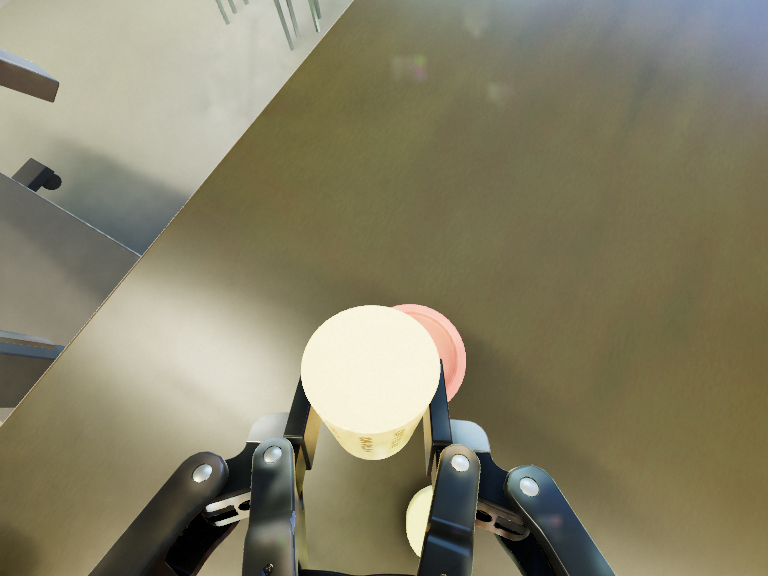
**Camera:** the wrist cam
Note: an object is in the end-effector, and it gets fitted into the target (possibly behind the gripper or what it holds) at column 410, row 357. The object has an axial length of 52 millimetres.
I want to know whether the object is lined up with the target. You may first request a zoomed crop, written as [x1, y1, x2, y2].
[140, 156, 560, 576]
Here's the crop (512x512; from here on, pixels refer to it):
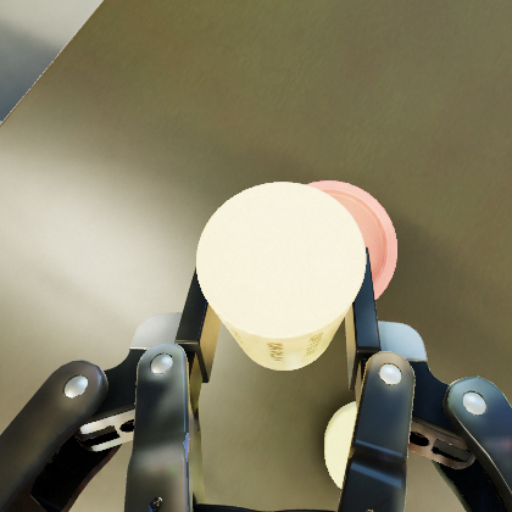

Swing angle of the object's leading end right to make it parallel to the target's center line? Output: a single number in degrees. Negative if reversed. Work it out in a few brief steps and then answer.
Leading end at (284, 315)
50 mm back along its center line: (281, 254)
If it were straight, that would be at (268, 322)
The difference has a component of 11.0 px right
At about 3.74 px/mm, that's 11.0 / 3.74 = 2.9 mm
Its tail end leans asin(2.9 / 50) = 3° that way, so its leading end points left
So: 3

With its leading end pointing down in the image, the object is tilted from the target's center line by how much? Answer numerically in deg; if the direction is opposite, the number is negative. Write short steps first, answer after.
Leading end at (284, 315)
50 mm back along its center line: (281, 254)
If it were straight, that would be at (268, 322)
The difference has a component of 68.1 px up in the image
At about 3.91 px/mm, that's 68.1 / 3.91 = 17.4 mm
Its tail end leans asin(17.4 / 50) = 20° that way, so its leading end points down in the image
So: 20

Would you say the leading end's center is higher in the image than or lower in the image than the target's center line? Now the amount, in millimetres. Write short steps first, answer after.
Leading end at (284, 315), target at (329, 245)
Gap along the axis ≈ 8.1 mm
Pushed straight in, it lands at (286, 314)
Its miss has a component of 69.0 px down in the image
Scale that way ≈ 2.64 px/mm
Offset = 69.0 / 2.64 = 26.1 mm
So: 26.1 mm lower

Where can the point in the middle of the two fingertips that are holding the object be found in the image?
(286, 258)

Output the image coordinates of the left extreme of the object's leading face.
(233, 314)

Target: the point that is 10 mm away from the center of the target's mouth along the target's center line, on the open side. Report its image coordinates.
(329, 242)

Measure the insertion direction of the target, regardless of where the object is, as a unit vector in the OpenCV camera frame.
[0.06, 0.30, 0.95]

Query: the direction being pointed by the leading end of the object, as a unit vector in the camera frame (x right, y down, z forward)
[-0.01, 0.62, 0.79]

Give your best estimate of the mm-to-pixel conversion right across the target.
2.5

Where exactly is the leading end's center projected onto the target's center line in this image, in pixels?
(329, 243)

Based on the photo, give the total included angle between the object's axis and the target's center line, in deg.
21
